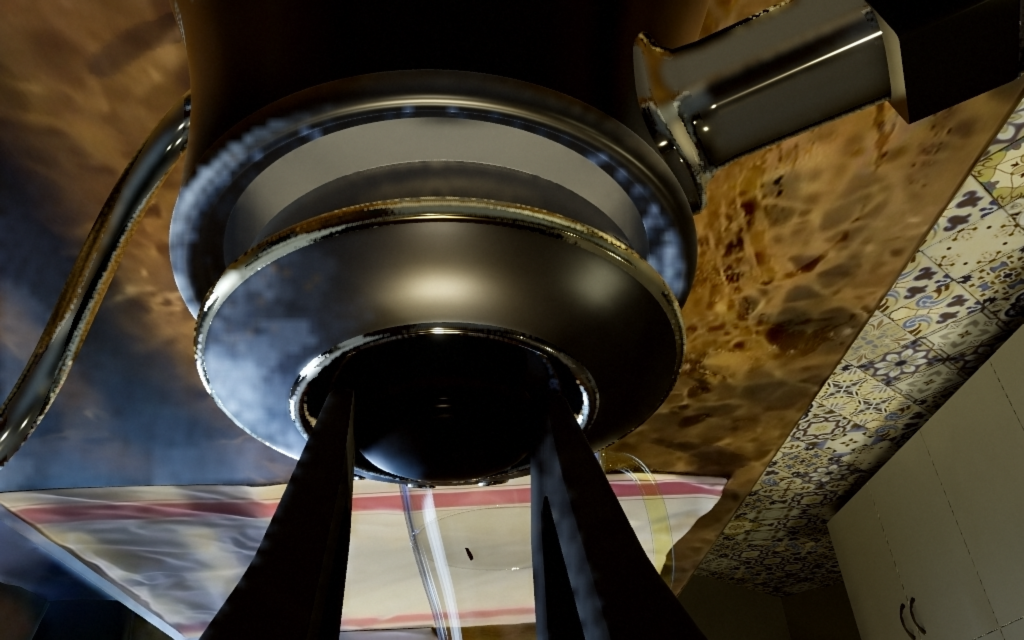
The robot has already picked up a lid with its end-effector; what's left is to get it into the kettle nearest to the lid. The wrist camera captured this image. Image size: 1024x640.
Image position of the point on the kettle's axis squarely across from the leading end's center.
[441, 308]
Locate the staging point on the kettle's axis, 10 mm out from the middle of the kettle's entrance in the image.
[441, 348]
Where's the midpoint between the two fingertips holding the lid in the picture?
[447, 411]
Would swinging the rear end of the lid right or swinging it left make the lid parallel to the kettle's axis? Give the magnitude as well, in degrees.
0°
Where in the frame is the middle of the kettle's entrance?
[441, 301]
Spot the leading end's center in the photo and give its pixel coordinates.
[446, 309]
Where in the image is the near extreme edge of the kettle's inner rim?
[442, 111]
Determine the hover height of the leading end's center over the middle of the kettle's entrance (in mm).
1.6 mm
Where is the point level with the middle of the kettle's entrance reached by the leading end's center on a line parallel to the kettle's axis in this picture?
[446, 301]
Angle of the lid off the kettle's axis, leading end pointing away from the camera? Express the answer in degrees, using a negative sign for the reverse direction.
2
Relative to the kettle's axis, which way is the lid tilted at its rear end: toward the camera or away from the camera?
Toward
